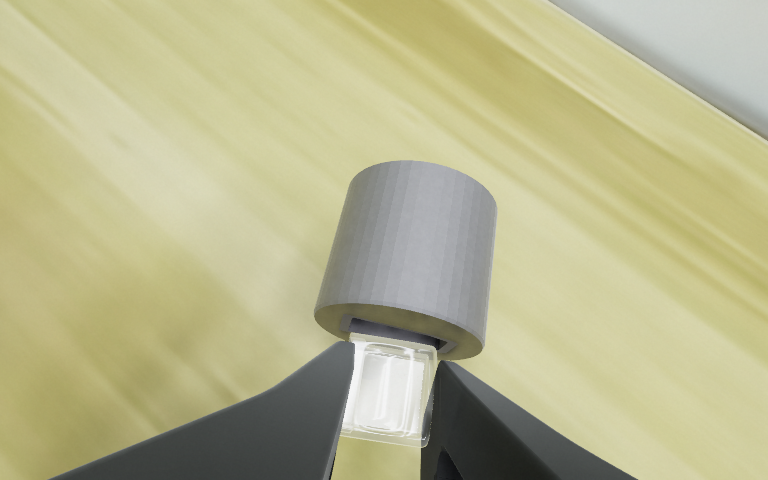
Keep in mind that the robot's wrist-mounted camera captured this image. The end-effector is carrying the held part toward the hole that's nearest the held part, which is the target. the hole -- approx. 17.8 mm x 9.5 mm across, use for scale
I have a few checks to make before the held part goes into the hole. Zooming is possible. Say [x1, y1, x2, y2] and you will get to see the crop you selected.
[290, 290, 470, 470]
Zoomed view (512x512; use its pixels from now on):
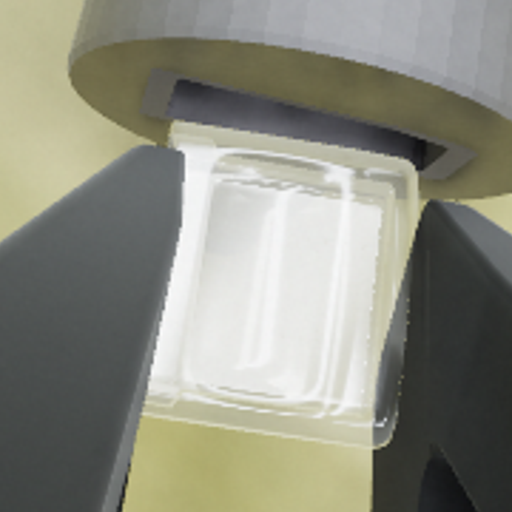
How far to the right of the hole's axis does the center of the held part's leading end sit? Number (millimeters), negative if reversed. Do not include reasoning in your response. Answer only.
0
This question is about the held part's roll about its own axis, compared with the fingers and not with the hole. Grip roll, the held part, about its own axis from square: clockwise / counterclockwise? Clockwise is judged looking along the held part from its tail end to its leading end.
counterclockwise
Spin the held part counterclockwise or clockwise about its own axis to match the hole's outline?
clockwise
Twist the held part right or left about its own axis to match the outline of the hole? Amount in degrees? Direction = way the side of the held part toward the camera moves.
right, 7°
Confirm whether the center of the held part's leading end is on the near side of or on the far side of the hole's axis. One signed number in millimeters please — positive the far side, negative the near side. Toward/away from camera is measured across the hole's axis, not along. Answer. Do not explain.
-2
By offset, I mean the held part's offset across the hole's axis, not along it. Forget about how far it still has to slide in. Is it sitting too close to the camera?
Yes
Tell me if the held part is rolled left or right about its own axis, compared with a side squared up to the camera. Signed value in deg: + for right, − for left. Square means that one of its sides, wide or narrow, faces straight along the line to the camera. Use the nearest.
1
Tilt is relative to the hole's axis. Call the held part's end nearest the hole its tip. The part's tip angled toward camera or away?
toward
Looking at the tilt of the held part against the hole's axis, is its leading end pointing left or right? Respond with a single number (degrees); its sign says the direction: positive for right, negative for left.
-3
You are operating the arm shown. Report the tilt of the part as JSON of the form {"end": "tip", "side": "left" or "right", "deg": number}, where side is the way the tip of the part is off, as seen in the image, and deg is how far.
{"end": "tip", "side": "left", "deg": 3}
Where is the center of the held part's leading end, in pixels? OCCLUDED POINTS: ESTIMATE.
(294, 147)
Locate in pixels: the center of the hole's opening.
(303, 129)
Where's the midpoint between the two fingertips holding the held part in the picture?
(283, 266)
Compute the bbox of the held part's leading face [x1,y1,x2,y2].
[172, 115, 418, 173]
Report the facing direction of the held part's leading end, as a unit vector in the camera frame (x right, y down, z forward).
[0.14, -0.89, 0.43]
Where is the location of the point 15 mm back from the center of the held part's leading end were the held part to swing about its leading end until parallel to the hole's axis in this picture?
(246, 397)
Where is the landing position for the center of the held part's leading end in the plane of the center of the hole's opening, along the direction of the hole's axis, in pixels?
(299, 122)
